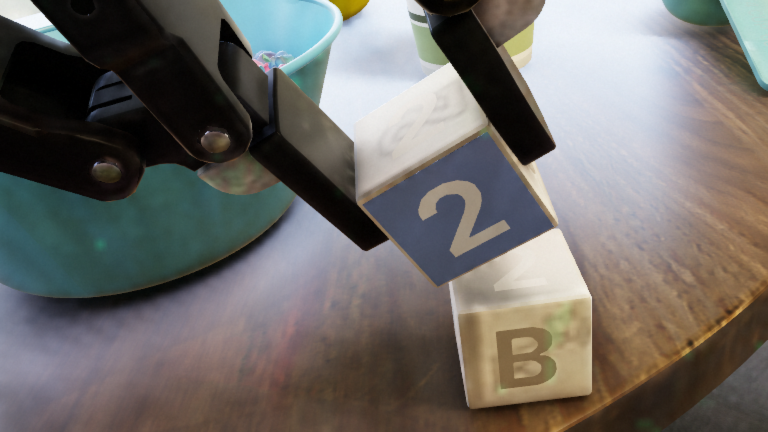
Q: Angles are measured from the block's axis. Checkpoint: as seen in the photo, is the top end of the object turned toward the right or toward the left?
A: left

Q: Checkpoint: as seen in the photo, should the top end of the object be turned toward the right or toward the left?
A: right

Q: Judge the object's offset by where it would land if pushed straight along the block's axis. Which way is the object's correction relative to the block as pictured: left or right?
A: Right

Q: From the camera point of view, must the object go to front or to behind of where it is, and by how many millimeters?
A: To behind, 1.9 mm

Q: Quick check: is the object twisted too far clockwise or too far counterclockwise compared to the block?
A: clockwise

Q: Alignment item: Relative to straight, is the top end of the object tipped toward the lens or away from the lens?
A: The top end is tipped 13° toward the lens.

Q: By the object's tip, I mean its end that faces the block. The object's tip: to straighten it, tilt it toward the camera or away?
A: Toward, by 13°.

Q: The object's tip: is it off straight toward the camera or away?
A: Away, by 13°.
